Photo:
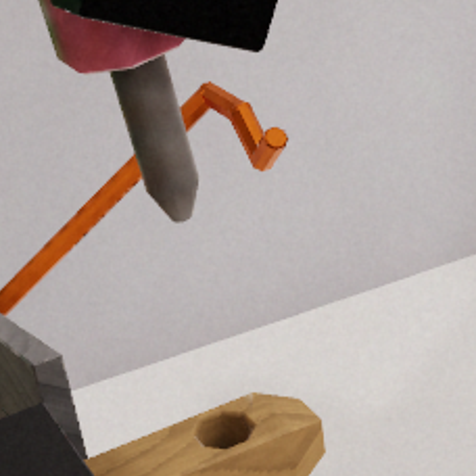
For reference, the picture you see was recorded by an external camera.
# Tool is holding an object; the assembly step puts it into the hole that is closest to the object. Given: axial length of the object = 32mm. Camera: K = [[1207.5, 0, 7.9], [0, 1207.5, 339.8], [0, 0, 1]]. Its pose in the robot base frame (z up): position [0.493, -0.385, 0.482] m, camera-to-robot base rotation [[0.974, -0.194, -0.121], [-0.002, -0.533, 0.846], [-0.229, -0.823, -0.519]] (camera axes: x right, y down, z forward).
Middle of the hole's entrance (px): (223, 429)
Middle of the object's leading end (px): (182, 218)
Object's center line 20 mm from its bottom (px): (128, 35)
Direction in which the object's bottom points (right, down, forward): [0.32, 0.81, 0.49]
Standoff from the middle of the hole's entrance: 27 mm
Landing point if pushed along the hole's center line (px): (219, 427)
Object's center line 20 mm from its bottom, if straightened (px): (149, 30)
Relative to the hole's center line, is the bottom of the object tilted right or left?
Right
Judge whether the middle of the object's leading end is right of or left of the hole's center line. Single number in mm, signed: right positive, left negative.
0
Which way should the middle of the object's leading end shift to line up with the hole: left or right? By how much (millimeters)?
0 mm
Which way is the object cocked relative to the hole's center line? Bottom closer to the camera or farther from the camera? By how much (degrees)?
Closer, 0.5°
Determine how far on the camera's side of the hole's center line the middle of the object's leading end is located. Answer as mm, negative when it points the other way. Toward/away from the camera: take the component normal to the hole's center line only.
0
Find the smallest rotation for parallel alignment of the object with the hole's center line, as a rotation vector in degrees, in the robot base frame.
[1, 6, 0]
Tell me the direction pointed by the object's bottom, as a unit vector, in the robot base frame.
[0.10, -0.01, -0.99]
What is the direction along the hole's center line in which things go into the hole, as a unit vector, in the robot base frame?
[0.00, 0.00, -1.00]
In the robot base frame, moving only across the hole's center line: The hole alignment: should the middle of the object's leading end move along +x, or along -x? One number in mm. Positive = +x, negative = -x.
0
